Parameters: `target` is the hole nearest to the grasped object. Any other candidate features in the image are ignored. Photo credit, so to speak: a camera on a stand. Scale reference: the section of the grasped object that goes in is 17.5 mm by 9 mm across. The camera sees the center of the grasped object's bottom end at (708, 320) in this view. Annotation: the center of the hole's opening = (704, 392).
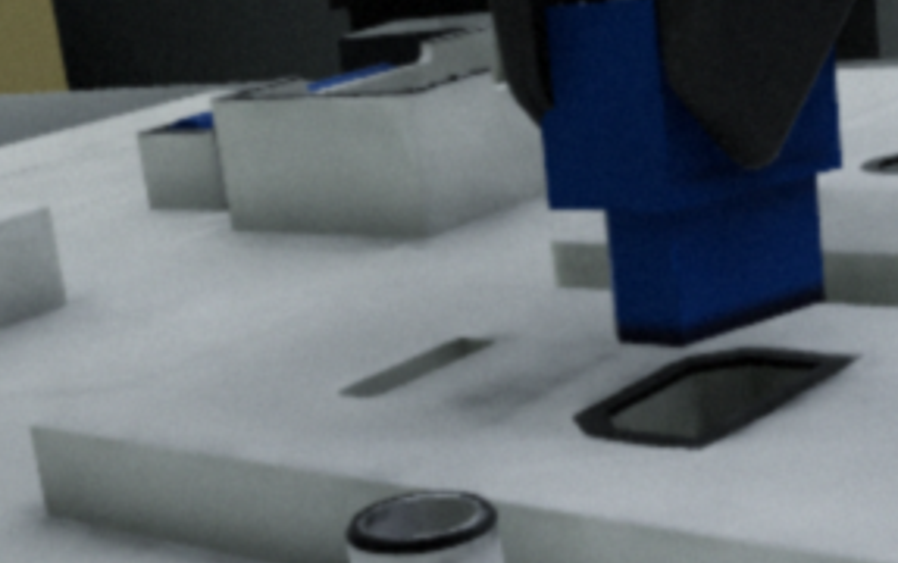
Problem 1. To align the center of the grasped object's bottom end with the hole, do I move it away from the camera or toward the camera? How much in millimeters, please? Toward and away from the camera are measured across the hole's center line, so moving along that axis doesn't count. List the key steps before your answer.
Lower end at (708, 320), hole at (704, 392)
Gap along the axis ≈ 5.2 mm
Pushed straight in, it lands at (715, 385)
Its miss has a component of 6.6 px away from the camera
Scale that way ≈ 3.87 px/mm
Offset = 6.6 / 3.87 = 1.7 mm
Answer: 1.7 mm toward
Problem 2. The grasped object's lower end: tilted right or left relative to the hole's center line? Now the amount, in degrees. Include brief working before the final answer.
Lower end at (708, 320)
10 mm back along its center line: (697, 190)
If it were straight, that would be at (695, 191)
The difference has a component of 2.4 px right
At about 13.59 px/mm, that's 2.4 / 13.59 = 0.2 mm
Its back end leans asin(0.2 / 10) = 1° that way, so its lower end points left
Answer: 1° left
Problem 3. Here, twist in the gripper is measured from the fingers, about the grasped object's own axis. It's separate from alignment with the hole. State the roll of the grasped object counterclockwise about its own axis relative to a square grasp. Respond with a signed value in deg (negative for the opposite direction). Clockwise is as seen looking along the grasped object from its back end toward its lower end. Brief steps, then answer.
Across its lower end, its midline runs from (662, 317) to (757, 323)
Square in the fingers, that would run from (657, 318) to (761, 321)
So it's rolled about 8° clockwise
Answer: -8
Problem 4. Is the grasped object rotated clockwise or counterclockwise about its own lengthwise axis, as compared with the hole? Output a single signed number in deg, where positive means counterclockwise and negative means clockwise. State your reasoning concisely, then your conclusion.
Across its lower end, its midline runs from (662, 317) to (757, 323)
Matched to the hole, that would run from (659, 318) to (760, 322)
So it's rolled about 5° clockwise
Answer: -5
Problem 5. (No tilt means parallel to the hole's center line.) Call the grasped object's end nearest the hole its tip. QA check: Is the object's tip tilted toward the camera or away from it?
The tip is tilted 4° toward the camera.
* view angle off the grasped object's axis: 79°
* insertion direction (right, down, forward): [0.15, 0.96, 0.25]
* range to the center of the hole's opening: 14.5 cm
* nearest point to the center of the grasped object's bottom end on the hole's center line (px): (697, 327)
